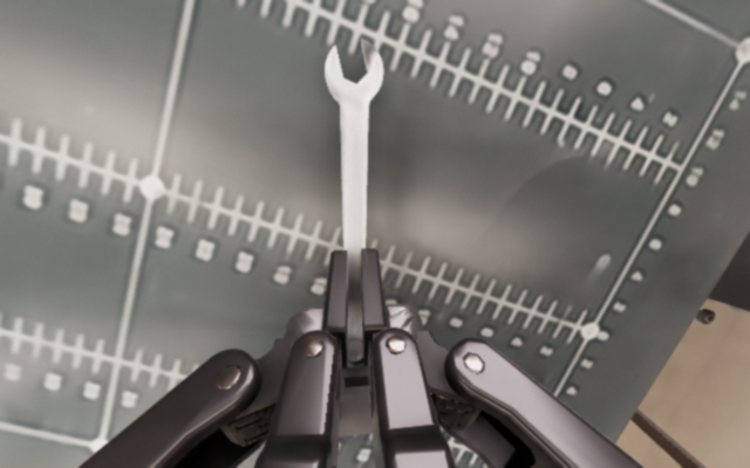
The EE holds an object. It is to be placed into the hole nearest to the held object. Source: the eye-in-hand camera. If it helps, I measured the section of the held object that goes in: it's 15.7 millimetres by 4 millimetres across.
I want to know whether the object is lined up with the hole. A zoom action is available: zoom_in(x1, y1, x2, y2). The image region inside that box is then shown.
zoom_in(250, 230, 450, 430)
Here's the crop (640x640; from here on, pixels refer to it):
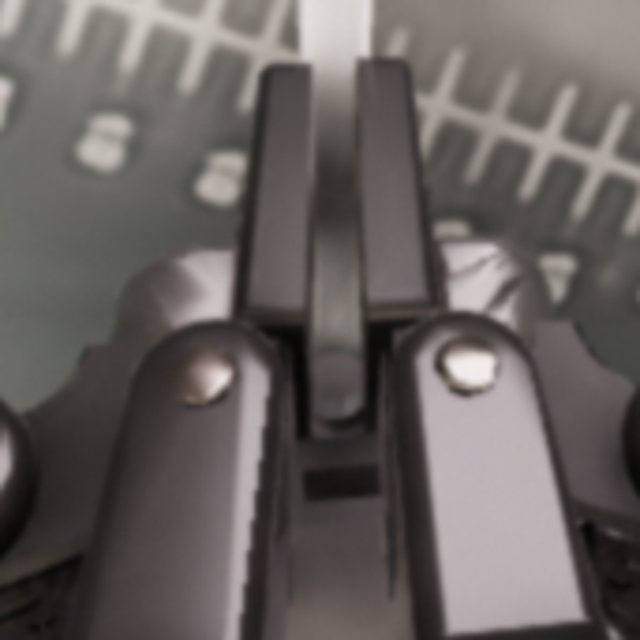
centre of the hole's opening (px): [365, 480]
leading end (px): [334, 428]
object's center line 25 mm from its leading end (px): [334, 266]
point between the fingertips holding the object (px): [335, 118]
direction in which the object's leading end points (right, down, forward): [-0.02, 0.98, 0.20]
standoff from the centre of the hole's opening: 1.8 mm
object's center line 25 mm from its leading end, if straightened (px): [321, 267]
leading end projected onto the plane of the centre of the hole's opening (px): [335, 439]
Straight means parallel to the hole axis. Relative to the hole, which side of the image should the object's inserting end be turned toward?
Right
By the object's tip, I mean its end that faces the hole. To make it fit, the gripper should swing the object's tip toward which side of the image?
Right
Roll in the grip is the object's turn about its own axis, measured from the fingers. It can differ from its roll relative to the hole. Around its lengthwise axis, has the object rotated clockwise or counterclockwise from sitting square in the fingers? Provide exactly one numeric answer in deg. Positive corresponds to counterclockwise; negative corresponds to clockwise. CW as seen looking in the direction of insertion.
-1
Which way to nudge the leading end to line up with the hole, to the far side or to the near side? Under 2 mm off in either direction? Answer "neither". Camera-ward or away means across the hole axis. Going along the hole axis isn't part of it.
near side
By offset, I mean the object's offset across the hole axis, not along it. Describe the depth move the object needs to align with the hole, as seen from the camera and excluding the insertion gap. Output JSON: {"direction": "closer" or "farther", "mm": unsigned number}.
{"direction": "closer", "mm": 8.5}
